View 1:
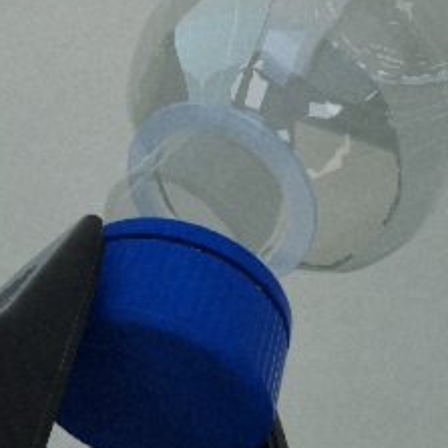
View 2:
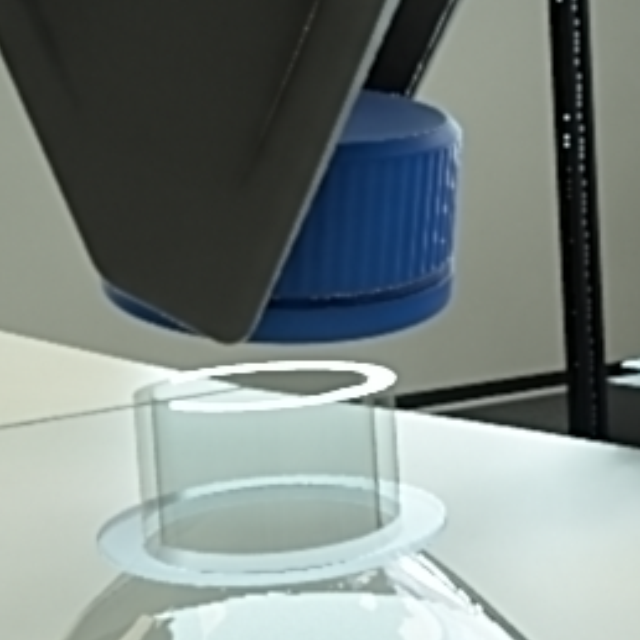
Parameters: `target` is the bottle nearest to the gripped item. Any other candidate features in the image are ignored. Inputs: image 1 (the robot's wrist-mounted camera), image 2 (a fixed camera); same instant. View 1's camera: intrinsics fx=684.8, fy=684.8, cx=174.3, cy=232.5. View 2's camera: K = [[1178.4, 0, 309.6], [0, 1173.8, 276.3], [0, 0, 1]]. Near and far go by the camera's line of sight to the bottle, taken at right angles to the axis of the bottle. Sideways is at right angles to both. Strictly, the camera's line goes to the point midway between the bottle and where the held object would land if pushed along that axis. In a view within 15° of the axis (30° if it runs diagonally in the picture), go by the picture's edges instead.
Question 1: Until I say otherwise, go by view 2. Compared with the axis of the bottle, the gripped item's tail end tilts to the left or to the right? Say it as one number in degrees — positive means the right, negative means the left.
5
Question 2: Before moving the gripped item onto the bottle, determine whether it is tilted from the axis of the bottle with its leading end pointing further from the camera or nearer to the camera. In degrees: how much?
15° further
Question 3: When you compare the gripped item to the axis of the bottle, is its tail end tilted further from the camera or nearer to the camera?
Nearer
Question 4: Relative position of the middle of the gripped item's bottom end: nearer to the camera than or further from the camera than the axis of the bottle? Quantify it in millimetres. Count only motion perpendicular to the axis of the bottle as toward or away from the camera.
5.4 mm nearer
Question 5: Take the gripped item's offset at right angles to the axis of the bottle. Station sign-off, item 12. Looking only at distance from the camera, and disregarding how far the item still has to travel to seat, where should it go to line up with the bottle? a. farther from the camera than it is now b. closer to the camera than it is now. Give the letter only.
a
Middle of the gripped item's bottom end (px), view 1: (174, 307)
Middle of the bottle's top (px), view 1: (174, 245)
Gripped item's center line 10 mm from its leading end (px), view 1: (153, 368)
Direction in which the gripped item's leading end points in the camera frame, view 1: [0.25, -0.64, 0.73]
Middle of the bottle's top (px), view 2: (263, 383)
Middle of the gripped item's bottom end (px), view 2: (277, 282)
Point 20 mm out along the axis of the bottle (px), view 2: (249, 166)
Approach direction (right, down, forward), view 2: [0.06, 1.00, 0.07]
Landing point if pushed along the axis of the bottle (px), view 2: (284, 391)
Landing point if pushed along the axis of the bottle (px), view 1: (209, 265)
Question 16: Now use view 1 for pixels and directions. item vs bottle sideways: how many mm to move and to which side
5.4 mm, left
